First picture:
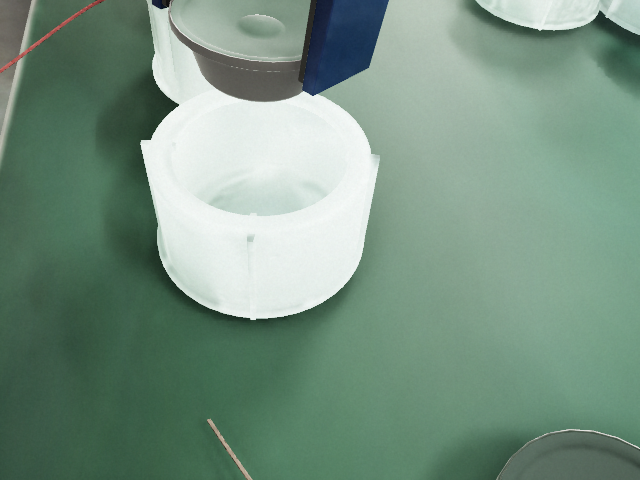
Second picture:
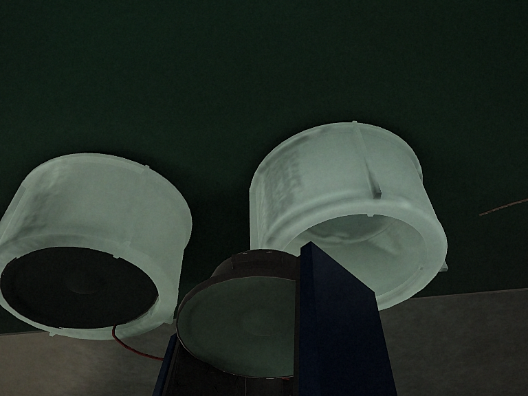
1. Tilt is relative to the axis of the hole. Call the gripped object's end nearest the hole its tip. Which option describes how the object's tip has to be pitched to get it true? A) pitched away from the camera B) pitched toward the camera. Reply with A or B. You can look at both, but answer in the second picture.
B
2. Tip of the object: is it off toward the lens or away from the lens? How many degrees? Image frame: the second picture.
Away from the lens, 5°
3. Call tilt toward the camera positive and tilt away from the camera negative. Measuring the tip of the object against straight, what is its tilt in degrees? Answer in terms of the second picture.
-5°
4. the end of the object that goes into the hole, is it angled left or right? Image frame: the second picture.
right
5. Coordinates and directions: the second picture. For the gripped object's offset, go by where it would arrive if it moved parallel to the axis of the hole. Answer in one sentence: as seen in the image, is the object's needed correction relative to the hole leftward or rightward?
Its needed correction is rightward.
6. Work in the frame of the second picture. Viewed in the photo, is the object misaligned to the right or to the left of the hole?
Left
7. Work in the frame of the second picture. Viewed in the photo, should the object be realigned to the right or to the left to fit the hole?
Right
